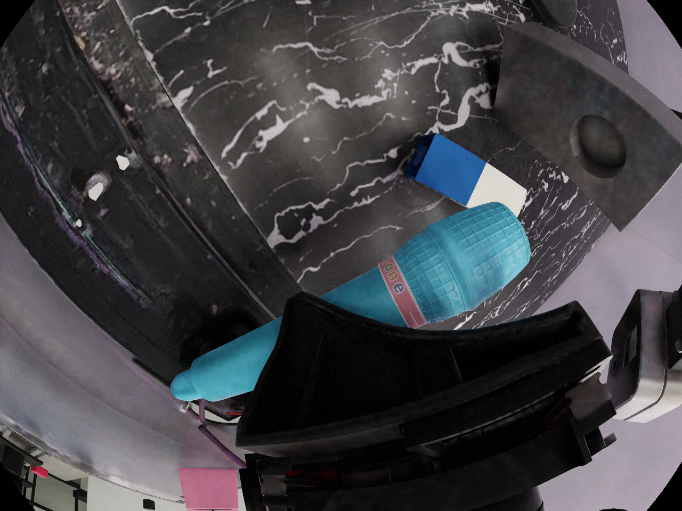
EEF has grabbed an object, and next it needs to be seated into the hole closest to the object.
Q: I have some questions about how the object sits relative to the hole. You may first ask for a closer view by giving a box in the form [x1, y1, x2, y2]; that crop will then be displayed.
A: [332, 130, 682, 480]
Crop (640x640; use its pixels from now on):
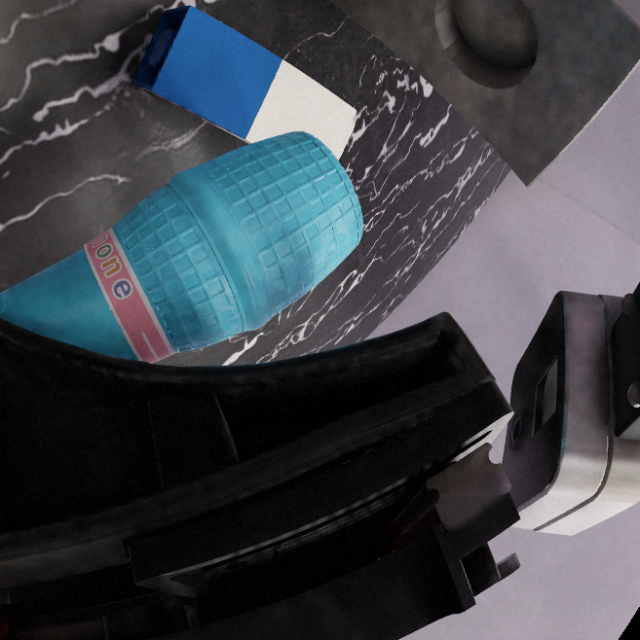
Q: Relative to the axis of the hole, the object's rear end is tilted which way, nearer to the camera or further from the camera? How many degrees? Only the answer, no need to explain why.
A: further, 11 degrees
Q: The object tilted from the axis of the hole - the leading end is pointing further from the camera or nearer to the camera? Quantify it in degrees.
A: nearer, 11 degrees
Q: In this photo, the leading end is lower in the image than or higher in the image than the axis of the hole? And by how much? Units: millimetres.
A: lower, 3 mm
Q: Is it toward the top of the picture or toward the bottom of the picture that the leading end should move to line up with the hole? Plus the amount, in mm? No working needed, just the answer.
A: up, 3 mm
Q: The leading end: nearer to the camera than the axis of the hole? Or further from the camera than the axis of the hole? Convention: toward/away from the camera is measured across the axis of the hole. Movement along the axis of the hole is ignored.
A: further
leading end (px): (329, 186)
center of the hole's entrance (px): (484, 31)
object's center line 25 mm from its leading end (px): (255, 229)
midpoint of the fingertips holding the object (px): (1, 330)
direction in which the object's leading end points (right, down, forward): [0.87, -0.47, -0.18]
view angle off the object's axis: 67 degrees
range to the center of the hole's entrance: 20.5 cm
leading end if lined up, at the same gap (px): (346, 156)
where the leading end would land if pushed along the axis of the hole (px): (468, 59)
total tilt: 13 degrees
